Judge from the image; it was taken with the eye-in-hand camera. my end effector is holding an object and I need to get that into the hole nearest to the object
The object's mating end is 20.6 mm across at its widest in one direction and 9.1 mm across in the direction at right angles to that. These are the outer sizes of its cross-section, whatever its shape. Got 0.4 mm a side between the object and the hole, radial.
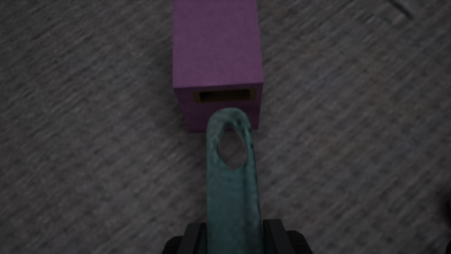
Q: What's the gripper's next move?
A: Tilt the object's rear end 6 degrees nearer to the camera, pivoting on its leading end. Shift the object 1 mm to the left and 3 mm nearer to the camera. Then guide it straight in.
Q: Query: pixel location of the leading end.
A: (228, 109)
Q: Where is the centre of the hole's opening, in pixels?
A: (224, 95)
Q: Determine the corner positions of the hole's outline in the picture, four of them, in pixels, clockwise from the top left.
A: (198, 92), (250, 89), (249, 99), (200, 102)
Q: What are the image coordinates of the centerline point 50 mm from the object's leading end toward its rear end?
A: (235, 230)
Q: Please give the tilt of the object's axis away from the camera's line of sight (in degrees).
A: 72 degrees
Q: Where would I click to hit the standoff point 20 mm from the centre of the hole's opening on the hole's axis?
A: (227, 140)
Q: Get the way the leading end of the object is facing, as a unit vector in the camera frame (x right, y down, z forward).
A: [-0.05, -0.96, 0.26]
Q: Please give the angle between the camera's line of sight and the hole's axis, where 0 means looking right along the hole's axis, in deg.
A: 65 degrees
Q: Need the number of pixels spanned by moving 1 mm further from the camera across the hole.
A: 1.0
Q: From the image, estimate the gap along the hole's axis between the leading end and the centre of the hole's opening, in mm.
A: 5 mm
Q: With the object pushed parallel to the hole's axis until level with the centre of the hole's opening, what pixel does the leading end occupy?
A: (228, 98)
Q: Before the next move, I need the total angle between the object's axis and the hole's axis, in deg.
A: 6 degrees
